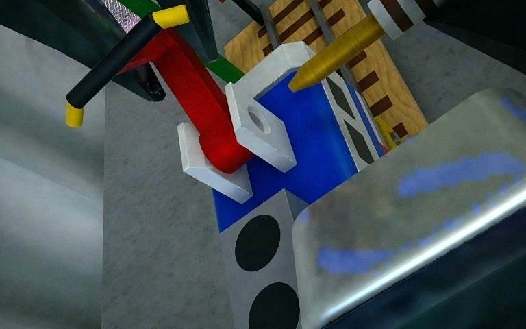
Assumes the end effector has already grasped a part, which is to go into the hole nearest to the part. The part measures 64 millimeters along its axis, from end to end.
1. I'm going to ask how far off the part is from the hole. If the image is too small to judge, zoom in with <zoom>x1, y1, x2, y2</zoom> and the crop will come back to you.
<zoom>220, 20, 370, 170</zoom>
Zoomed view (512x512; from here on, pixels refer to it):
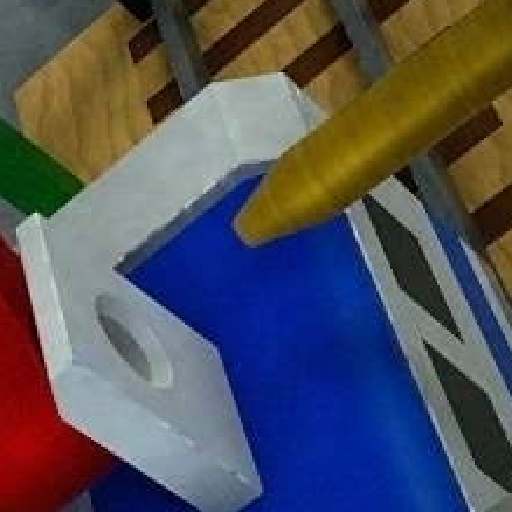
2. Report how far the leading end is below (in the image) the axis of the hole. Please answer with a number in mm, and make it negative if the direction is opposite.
-1.9
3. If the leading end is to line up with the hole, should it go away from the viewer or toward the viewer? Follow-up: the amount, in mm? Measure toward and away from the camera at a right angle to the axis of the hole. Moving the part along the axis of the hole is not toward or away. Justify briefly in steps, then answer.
Leading end at [242, 234], hole at [132, 341]
Gap along the axis ≈ 14.4 mm
Pushed straight in, it lands at [132, 317]
Its miss has a component of 14.2 px away from the viewer
Scale that way ≈ 3.3 px/mm
Offset = 14.2 / 3.3 = 4.3 mm
Answer: Toward, 4.3 mm
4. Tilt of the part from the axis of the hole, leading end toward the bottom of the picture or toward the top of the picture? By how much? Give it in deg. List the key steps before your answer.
Leading end at [242, 234]
30 mm back along its center line: [495, 45]
If it were straight, that would be at [493, 42]
The difference has a component of 3.7 px toward the bottom of the picture
At about 10.84 px/mm, that's 3.7 / 10.84 = 0.3 mm
Its tail end leans asin(0.3 / 30) = 1° that way, so its leading end points toward the top of the picture
Answer: Up, 1°
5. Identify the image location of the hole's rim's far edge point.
[146, 330]
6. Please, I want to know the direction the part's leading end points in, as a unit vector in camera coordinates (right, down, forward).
[-0.76, 0.53, 0.37]
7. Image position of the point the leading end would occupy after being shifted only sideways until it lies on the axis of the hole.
[244, 256]
